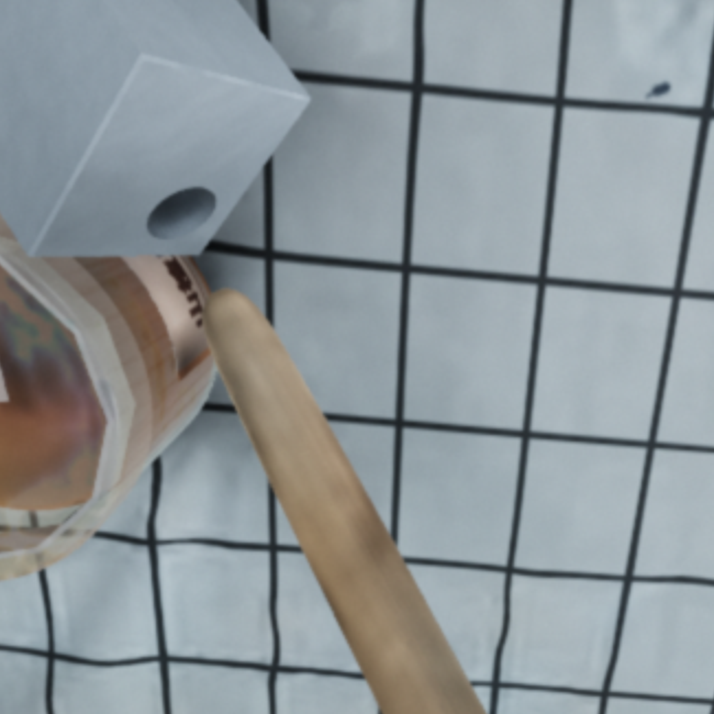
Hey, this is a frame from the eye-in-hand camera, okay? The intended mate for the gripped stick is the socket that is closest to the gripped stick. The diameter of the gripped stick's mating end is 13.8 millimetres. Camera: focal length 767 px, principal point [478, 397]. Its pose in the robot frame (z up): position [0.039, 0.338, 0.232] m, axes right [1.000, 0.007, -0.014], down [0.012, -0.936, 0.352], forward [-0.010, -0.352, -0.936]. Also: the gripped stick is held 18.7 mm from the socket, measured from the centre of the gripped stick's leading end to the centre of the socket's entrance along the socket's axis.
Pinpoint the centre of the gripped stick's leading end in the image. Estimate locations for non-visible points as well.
[220, 297]

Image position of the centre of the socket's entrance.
[182, 214]

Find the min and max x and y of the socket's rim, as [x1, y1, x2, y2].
[147, 187, 216, 239]

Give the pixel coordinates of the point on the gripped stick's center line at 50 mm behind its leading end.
[335, 521]

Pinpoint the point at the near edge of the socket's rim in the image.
[169, 195]

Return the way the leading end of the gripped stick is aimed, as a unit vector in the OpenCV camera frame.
[-0.50, -0.83, 0.25]

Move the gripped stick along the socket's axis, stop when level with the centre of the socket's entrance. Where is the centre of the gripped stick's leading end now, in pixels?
[170, 225]

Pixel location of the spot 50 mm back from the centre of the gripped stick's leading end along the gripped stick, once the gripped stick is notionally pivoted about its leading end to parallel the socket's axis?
[364, 506]

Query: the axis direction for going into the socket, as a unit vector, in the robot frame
[-0.60, 0.68, -0.43]

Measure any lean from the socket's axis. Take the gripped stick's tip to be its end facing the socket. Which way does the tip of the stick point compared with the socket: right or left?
Right

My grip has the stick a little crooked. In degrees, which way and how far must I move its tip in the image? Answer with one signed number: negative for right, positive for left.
6.4°

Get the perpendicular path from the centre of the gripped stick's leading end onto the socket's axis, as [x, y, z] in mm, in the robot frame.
[2.7, 2.3, 0.0]

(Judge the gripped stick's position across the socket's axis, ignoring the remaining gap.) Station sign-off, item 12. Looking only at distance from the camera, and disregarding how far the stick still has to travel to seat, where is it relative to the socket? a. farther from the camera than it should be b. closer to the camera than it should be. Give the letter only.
a

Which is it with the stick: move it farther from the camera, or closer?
Move it closer to the camera, 1.5 mm.

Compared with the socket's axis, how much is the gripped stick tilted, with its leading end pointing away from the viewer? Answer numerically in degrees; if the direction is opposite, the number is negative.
3.6

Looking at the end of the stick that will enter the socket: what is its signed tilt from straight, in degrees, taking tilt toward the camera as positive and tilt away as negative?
-3.6°

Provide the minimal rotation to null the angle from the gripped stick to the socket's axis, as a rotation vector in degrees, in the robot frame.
[3, 5, 4]

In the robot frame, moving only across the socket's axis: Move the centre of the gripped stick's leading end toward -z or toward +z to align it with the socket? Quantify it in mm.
0.0 mm

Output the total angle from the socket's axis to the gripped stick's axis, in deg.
7.4°
